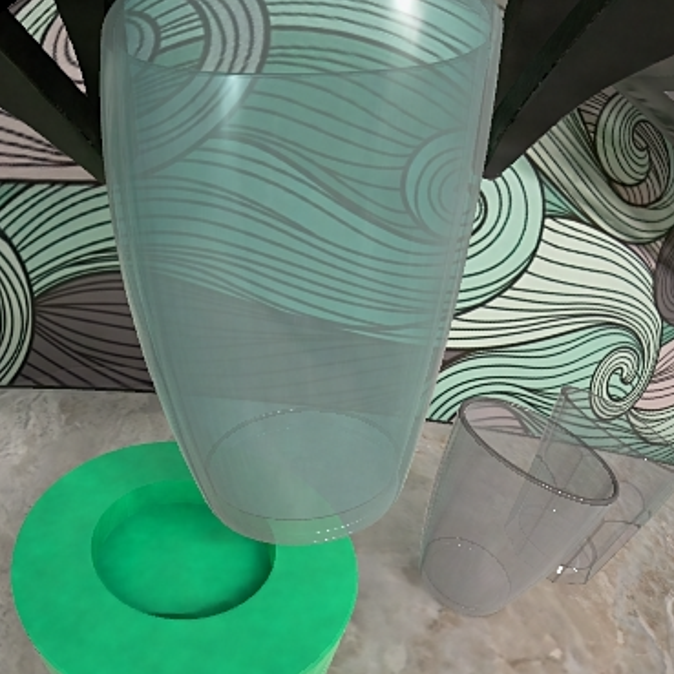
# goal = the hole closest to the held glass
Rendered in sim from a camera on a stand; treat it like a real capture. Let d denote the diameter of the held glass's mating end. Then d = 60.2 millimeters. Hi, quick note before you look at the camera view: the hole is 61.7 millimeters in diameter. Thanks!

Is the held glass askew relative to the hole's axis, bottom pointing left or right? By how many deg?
14.5° right
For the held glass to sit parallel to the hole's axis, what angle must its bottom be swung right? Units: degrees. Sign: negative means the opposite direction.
-14.5
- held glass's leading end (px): x=303, y=475
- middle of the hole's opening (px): x=183, y=539
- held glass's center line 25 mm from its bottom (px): x=298, y=395
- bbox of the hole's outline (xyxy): [91, 480, 275, 619]
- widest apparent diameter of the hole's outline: 185 px
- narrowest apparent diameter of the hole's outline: 139 px
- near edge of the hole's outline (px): x=168, y=618
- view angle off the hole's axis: 44.4°
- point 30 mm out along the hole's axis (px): x=183, y=462
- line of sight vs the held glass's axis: 53.6°
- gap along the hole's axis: 3.12 cm
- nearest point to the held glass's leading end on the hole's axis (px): x=183, y=459
